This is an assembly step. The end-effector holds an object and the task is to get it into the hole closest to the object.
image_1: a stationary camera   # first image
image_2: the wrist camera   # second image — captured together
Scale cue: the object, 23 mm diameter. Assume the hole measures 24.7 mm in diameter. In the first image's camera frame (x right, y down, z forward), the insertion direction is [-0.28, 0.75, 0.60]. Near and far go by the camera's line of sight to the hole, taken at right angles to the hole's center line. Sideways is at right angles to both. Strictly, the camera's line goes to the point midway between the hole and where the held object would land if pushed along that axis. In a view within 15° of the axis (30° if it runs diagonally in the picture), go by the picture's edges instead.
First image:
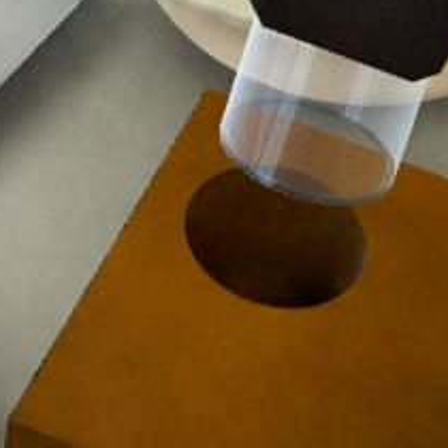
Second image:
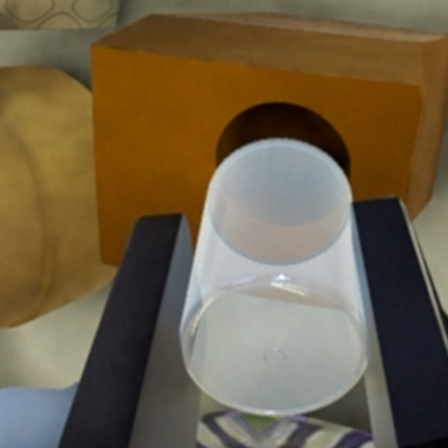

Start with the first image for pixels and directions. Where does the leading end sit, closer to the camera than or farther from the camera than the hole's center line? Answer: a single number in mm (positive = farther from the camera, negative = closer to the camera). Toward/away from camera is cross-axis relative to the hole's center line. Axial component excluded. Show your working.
The first image: leading end at [308, 149], hole at [277, 232]
The second image: leading end at [279, 205], hole at [281, 167]
Let g be the gap along the axis, d the offset away from the first image's camera, and s the offset to the right in the first image
s ≈ 0.3 mm
In the first image it looks 11.1 mm out along the axis: 0.69 g + 0.73 d = 11.1
In the second image it looks 2.4 mm across the axis (right is positive): 0.92 d + 0.39 s = 2.4
Solving: g = 13.5 mm, d = 2.5 mm
Answer: 2.5

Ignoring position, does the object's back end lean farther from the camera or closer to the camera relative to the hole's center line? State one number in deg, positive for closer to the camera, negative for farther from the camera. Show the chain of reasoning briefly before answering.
Leading end at [308, 149]
10 mm back along its center line: [330, 82]
If it were straight, that would be at [328, 91]
The difference has a component of 9.7 px farther from the camera
At about 5.07 px/mm, that's 9.7 / 5.07 = 1.9 mm
Its back end leans asin(1.9 / 10) = 11° that way, so its leading end points closer to the camera
Answer: -11
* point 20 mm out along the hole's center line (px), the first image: [314, 123]
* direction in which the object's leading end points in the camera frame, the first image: [-0.29, 0.85, 0.43]
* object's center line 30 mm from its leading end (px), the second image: [275, 319]
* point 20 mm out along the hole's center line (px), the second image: [254, 220]
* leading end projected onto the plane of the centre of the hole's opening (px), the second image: [295, 170]
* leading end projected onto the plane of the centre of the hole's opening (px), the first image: [283, 220]
